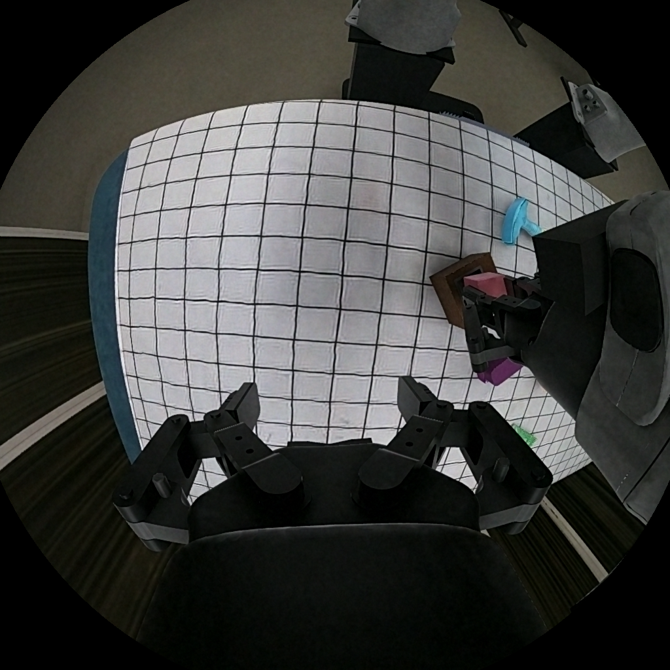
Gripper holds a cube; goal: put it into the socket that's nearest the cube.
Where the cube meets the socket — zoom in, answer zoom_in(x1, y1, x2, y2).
zoom_in(410, 240, 510, 340)
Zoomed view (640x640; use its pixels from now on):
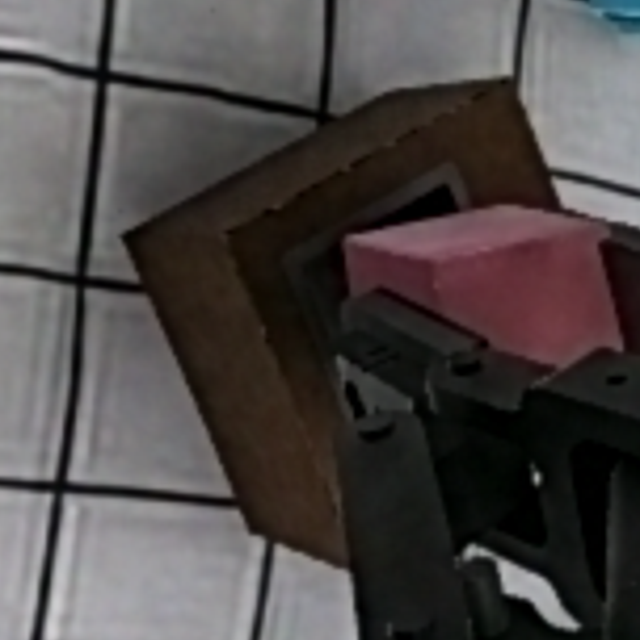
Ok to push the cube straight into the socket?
Not yet. Swing the cube's tail end 5° up in the image and 6° away from the camera, pivoting on its leading end. Turn it 14° counterclockwise, as seen from its tail end. Move the cube 2.3 mm towards the camera. Then push it straight in.
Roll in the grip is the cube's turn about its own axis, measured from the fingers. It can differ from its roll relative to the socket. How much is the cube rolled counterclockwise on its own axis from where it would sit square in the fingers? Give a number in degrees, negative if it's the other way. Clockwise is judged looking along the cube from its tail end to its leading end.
-10
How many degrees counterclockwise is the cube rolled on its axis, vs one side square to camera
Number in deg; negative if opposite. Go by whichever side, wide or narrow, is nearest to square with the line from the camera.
26
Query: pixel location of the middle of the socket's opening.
(411, 310)
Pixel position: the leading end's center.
(438, 313)
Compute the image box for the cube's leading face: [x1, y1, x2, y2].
[339, 202, 528, 425]
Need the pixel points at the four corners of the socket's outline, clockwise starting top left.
(299, 264), (447, 180), (512, 354), (370, 442)
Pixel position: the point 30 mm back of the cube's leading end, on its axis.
(528, 342)
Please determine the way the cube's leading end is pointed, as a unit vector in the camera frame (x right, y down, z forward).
[0.06, -0.31, 0.95]
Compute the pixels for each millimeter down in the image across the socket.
5.9
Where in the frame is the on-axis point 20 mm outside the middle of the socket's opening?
(478, 317)
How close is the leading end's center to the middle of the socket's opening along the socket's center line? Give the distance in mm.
5.0 mm
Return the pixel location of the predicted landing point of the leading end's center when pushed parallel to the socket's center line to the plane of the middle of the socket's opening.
(421, 311)
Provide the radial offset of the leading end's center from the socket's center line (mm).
2.3 mm
